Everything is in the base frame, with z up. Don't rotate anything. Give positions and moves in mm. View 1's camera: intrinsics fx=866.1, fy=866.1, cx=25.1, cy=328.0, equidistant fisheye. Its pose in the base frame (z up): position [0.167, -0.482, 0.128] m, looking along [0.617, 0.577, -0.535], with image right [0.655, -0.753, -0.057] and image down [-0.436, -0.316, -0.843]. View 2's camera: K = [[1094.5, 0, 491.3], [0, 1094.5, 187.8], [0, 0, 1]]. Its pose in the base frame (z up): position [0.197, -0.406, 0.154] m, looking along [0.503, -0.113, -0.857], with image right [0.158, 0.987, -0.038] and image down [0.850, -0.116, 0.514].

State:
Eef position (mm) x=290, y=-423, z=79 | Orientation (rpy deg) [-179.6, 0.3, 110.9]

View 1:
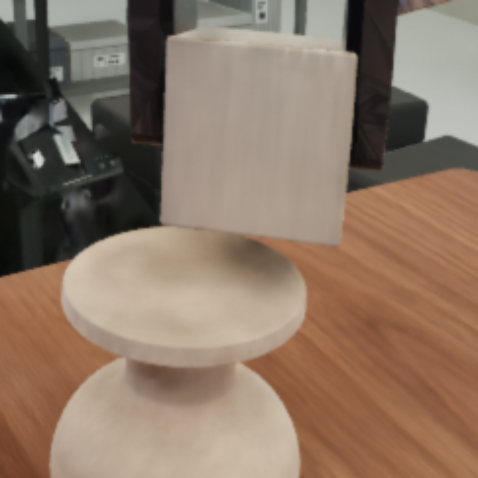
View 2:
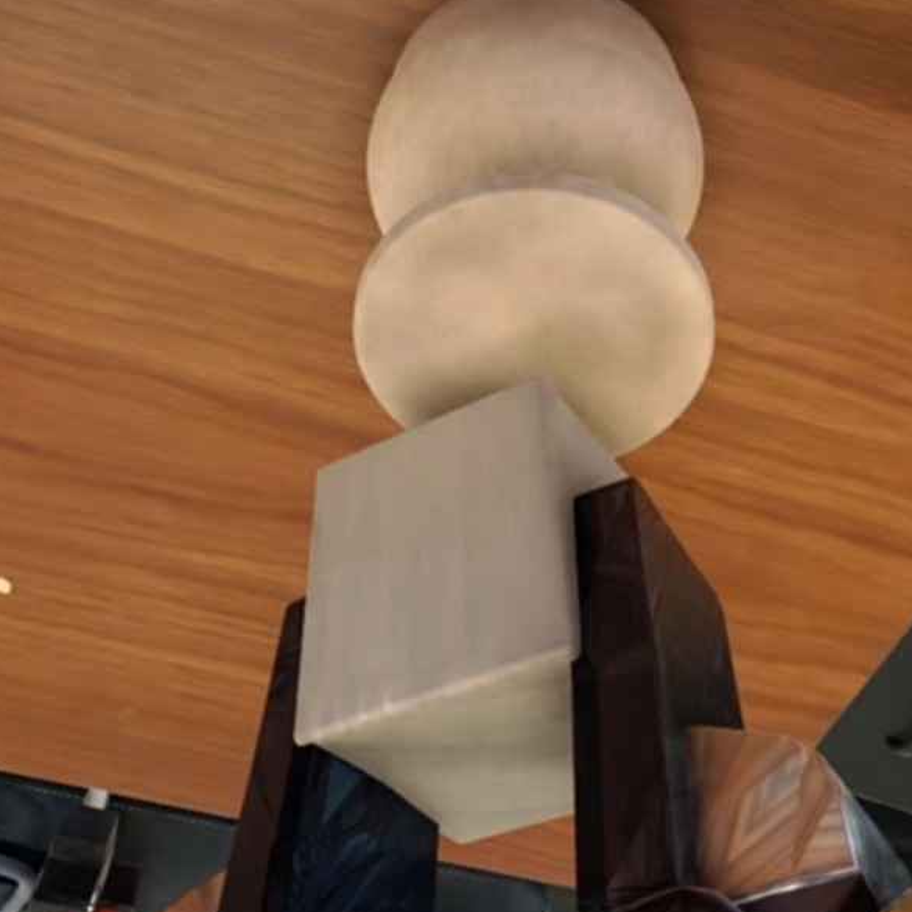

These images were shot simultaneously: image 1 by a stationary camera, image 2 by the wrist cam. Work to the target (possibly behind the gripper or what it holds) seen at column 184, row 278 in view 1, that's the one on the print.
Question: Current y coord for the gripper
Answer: -423 mm
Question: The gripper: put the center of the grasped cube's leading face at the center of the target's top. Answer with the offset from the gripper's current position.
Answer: x=-13, y=6, z=-9
